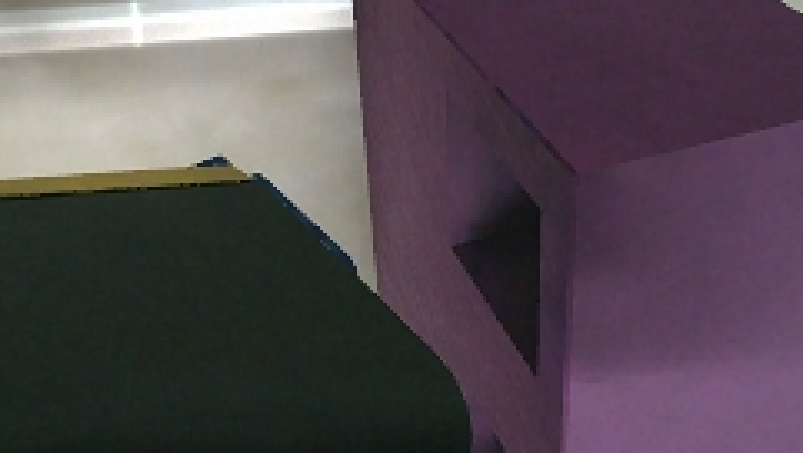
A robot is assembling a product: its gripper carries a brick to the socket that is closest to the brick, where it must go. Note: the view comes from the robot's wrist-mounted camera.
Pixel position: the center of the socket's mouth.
[489, 231]
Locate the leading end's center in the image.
[297, 275]
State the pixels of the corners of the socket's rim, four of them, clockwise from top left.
[445, 92], [541, 209], [537, 381], [451, 247]
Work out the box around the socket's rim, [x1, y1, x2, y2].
[445, 92, 541, 381]
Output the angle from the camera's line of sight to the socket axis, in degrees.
72
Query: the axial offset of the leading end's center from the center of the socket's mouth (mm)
30.2
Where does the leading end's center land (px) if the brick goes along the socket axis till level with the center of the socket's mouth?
[479, 232]
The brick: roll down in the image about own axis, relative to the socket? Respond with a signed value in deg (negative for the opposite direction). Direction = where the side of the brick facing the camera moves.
+7
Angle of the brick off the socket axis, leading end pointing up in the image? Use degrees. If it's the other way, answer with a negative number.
+9
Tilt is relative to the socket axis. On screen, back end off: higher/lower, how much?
Lower, 9°
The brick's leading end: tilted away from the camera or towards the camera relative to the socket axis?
away
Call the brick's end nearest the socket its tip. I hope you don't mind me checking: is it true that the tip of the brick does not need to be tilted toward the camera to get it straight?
No
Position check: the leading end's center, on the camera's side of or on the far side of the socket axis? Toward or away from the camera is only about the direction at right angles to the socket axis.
far side
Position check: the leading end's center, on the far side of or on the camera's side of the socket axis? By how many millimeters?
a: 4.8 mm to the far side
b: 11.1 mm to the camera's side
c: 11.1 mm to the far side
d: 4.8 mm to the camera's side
a
